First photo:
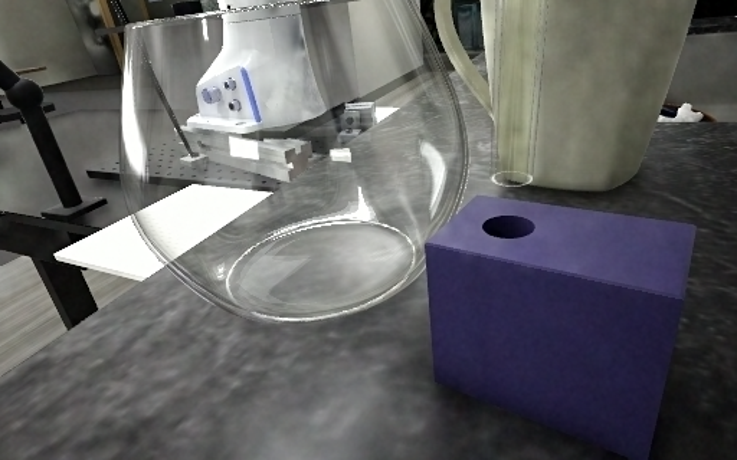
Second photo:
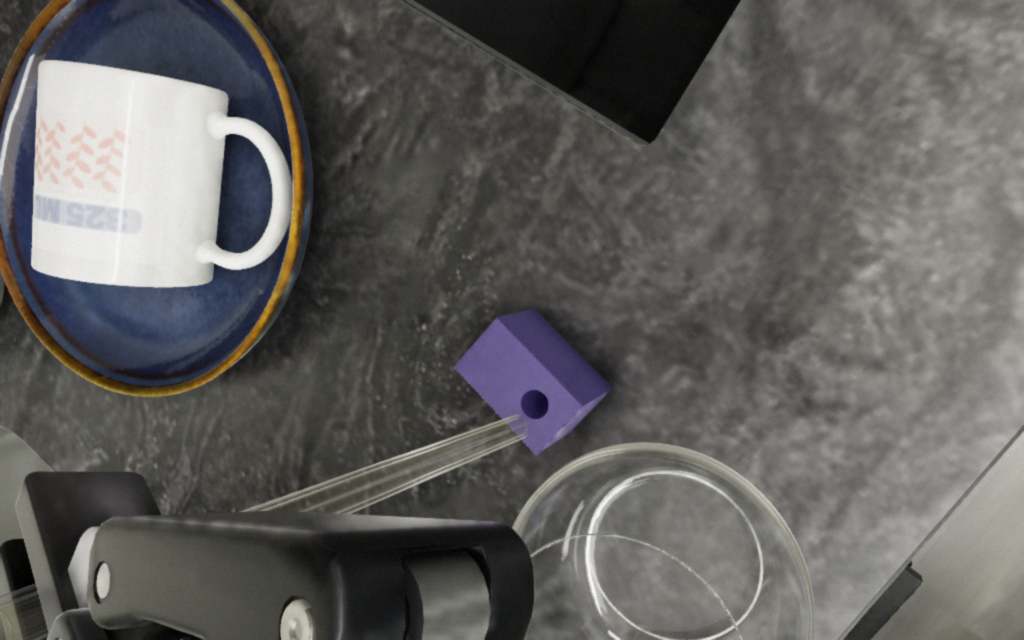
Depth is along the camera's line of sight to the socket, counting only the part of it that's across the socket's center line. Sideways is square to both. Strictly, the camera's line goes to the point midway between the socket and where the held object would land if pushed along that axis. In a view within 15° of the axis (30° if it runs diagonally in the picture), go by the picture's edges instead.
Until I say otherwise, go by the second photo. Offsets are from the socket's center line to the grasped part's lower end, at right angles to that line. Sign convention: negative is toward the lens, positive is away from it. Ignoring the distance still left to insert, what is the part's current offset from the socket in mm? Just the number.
7.3
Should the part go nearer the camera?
Yes
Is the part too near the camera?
No
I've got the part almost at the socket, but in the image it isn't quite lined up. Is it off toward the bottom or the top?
bottom
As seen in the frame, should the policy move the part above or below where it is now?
Above
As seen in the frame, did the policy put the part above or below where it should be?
Below
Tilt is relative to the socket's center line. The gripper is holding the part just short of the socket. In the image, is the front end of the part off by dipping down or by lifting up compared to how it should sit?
down
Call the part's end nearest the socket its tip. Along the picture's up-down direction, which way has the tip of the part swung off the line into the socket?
Downward
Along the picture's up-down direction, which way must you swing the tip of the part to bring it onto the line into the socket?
Upward
